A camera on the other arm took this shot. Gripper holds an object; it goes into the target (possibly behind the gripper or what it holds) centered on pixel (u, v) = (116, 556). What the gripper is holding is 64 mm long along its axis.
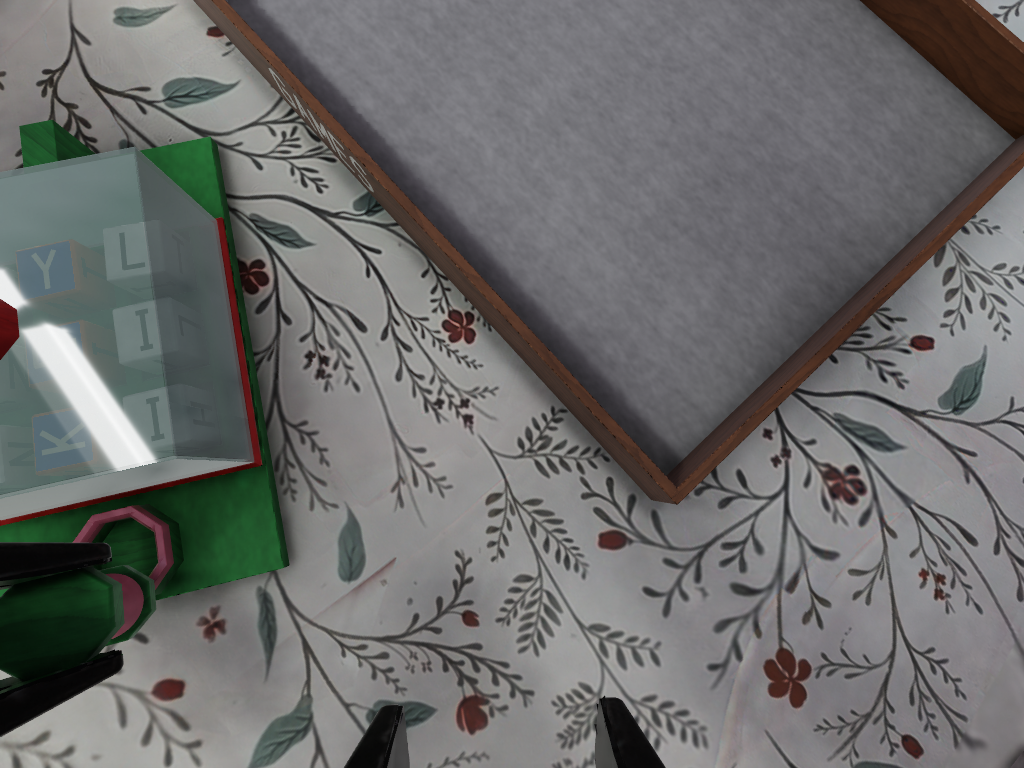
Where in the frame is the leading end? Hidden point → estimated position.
[114, 604]
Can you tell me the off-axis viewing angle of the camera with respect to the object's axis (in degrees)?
10
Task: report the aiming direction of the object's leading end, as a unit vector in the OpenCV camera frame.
[-0.42, 0.30, 0.85]
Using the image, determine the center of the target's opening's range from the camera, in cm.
23.4 cm
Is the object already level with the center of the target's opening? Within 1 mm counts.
No
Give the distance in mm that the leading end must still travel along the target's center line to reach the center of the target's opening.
11.4 mm
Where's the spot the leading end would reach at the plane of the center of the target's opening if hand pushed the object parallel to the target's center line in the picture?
[138, 596]
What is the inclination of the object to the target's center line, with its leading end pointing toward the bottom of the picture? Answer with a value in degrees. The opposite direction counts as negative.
2
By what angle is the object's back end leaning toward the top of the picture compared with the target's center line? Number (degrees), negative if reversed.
2
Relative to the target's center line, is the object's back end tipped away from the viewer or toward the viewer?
Toward
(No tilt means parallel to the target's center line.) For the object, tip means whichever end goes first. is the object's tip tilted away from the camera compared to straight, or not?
yes
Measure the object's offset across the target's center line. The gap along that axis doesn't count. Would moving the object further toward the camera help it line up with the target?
No
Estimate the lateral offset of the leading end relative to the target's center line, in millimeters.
15.5
